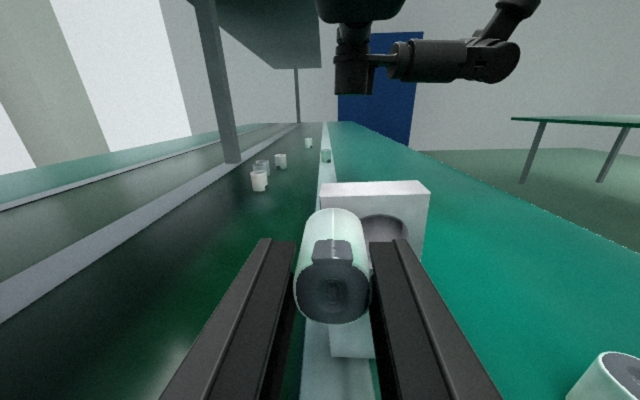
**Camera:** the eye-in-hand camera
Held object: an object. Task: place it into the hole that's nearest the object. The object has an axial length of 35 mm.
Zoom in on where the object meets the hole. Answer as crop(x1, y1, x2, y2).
crop(200, 110, 420, 330)
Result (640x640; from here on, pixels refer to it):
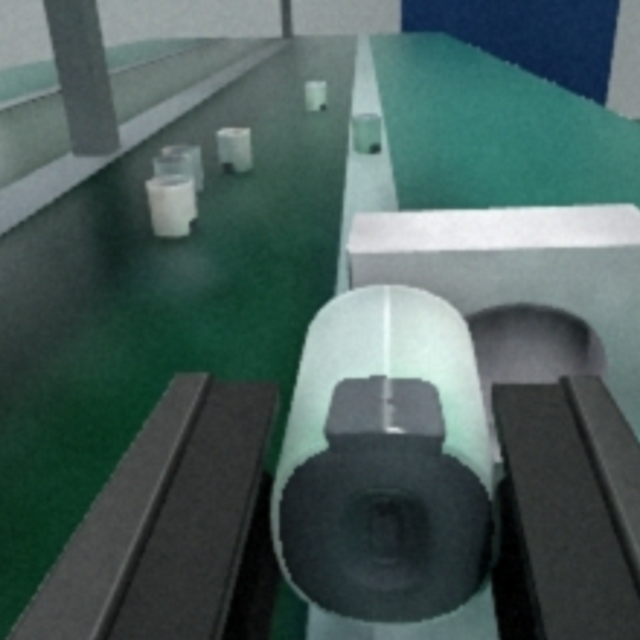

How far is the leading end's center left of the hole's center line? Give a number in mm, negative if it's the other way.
+20.2

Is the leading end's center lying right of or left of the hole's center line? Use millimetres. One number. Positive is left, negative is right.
+20.2

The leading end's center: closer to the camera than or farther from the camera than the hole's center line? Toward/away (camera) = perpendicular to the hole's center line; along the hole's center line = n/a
Closer

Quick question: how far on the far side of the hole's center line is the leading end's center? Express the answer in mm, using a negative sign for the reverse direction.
-6.3

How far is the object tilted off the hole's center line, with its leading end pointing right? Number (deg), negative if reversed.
-0.9

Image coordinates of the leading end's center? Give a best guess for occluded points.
(388, 367)

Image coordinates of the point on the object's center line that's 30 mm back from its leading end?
(385, 505)

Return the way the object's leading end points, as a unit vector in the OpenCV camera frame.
[0.07, -0.39, 0.92]

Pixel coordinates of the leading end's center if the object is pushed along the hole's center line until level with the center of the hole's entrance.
(388, 366)

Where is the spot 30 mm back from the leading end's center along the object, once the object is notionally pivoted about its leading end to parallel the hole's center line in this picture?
(381, 506)
